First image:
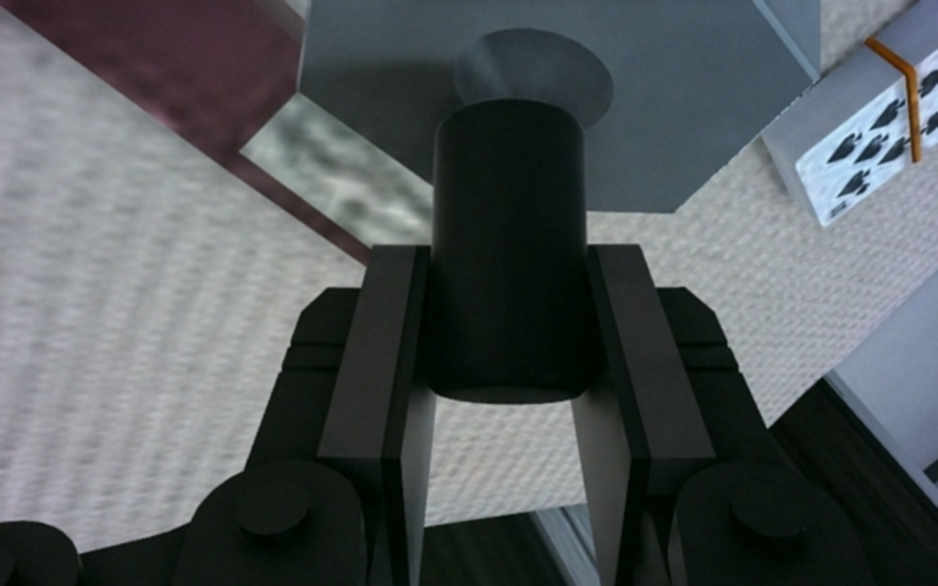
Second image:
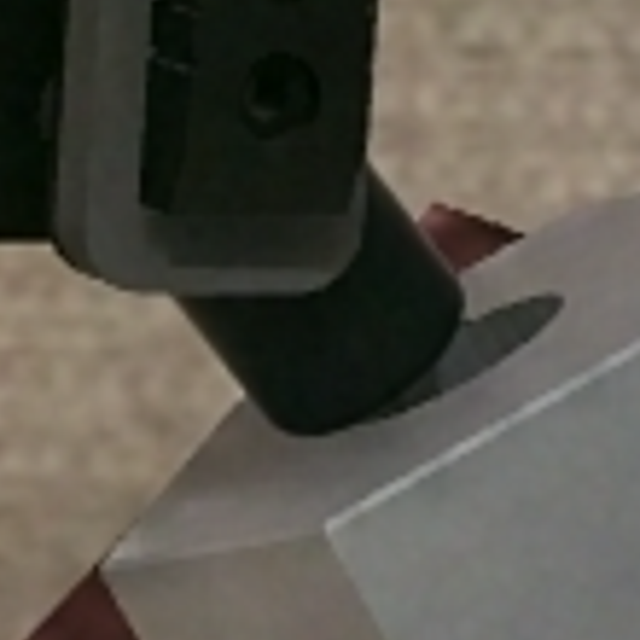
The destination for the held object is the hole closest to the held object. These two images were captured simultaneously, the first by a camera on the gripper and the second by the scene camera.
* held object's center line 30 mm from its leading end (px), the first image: (507, 381)
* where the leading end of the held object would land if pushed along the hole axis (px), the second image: (391, 393)
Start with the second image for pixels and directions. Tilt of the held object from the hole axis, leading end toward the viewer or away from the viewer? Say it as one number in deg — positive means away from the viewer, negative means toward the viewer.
12.2
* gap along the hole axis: 2 mm
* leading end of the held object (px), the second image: (374, 365)
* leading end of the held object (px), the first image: (509, 128)
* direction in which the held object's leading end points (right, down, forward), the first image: [0.02, -0.97, 0.26]
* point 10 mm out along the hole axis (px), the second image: (386, 242)
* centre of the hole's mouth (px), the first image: (532, 87)
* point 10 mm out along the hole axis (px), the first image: (518, 159)
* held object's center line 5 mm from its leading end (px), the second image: (336, 315)
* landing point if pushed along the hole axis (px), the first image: (513, 112)
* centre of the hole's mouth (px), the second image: (453, 359)
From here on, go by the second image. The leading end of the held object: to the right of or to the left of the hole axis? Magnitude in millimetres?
left, 5 mm
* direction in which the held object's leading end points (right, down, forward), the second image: [0.59, 0.75, 0.30]
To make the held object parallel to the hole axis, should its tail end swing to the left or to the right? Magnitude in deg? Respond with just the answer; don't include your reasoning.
right, 7.2°
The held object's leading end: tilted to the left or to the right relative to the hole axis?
right
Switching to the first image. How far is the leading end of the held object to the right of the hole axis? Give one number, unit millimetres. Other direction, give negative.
-2
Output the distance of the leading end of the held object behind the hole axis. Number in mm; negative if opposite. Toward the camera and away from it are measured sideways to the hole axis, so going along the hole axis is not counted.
5
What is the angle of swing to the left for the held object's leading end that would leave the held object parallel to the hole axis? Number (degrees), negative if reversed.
-9.9
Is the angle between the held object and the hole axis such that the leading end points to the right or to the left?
left
